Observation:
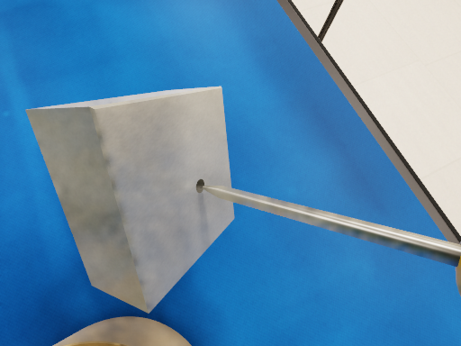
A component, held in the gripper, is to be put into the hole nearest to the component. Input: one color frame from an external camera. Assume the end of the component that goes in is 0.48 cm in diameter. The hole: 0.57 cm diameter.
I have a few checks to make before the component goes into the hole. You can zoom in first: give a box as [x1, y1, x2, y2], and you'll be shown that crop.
[190, 130, 290, 230]
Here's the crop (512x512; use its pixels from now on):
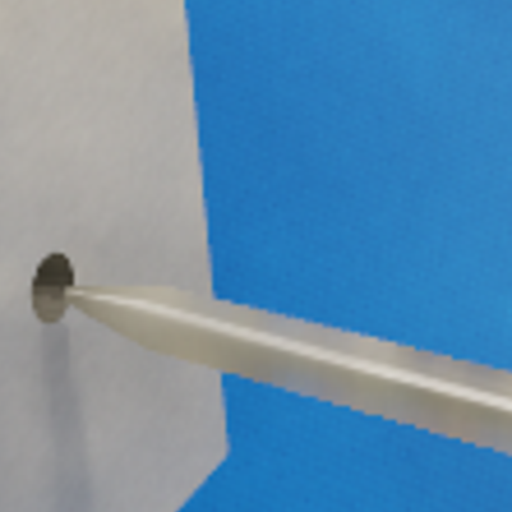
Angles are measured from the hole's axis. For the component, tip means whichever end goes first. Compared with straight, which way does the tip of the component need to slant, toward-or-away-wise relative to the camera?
Toward the camera
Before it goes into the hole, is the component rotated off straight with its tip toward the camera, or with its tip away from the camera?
It's rotated with its tip away from the camera.
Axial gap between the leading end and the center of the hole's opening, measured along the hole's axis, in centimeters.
0.2 cm
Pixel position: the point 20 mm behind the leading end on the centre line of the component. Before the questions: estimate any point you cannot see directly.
(281,352)
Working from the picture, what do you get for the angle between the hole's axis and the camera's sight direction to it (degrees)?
56
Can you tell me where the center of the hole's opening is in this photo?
(53,288)
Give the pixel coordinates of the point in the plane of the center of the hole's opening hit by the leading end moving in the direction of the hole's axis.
(50,291)
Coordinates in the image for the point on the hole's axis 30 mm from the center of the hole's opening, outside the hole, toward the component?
(422,342)
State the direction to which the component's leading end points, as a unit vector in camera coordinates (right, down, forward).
[-0.78, -0.16, 0.61]
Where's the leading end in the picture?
(70,294)
